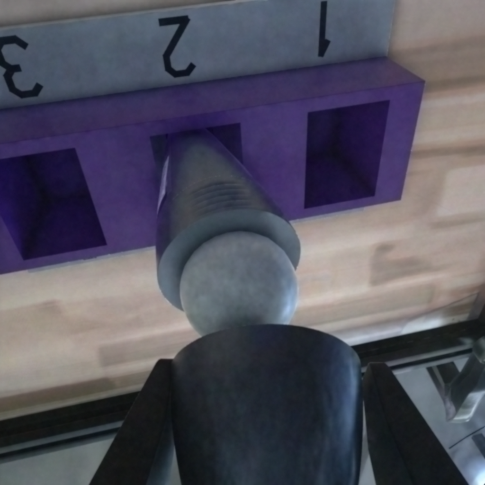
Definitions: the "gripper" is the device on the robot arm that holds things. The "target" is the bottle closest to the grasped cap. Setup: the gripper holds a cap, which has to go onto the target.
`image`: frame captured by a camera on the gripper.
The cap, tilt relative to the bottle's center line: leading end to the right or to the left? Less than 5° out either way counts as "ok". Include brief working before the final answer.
Leading end at (264, 374)
20 mm back along its center line: (268, 464)
If it were straight, that would be at (290, 456)
The difference has a component of 23.5 px to the left
At about 4.85 px/mm, that's 23.5 / 4.85 = 4.8 mm
Its rear end leans asin(4.8 / 20) = 14° that way, so its leading end points to the right
Answer: right

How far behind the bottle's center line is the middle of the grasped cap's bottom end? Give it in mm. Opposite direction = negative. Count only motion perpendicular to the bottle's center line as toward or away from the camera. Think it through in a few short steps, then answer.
Leading end at (264, 374), bottle at (253, 334)
Gap along the axis ≈ 11.7 mm
Pushed straight on, it lands at (253, 336)
Its miss has a component of 1.3 px away from the viewer
Scale that way ≈ 2.4 px/mm
Offset = 1.3 / 2.4 = 0.5 mm
Answer: +0.5

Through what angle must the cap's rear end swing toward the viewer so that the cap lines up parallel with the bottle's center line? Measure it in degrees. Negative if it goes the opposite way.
+6
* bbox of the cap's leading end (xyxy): [170, 323, 360, 411]
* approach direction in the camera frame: [-0.22, -0.61, 0.76]
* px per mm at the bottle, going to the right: 3.9
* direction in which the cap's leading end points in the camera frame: [0.00, -0.73, 0.68]
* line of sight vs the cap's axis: 64°
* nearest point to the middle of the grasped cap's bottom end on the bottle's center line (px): (265, 372)
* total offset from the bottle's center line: 0.6 mm
